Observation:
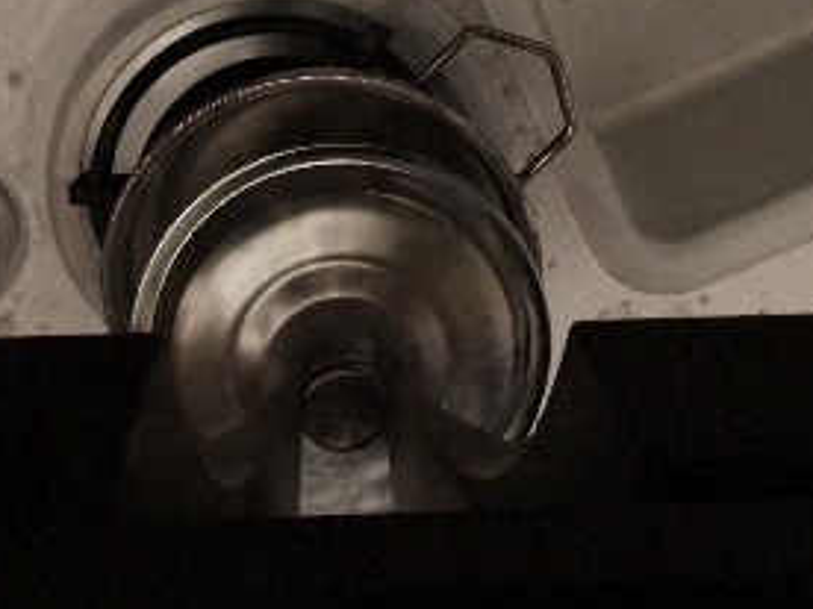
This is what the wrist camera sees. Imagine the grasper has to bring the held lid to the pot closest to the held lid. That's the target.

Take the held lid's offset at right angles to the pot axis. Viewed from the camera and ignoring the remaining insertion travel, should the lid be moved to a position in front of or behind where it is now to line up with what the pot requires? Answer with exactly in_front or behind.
in_front

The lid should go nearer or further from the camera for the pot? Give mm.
Nearer, 10 mm.

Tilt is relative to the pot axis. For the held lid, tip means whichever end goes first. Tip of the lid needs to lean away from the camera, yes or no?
No

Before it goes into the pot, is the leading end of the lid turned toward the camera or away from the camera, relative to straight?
away

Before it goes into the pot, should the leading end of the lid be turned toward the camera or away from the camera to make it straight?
toward

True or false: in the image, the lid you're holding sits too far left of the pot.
False
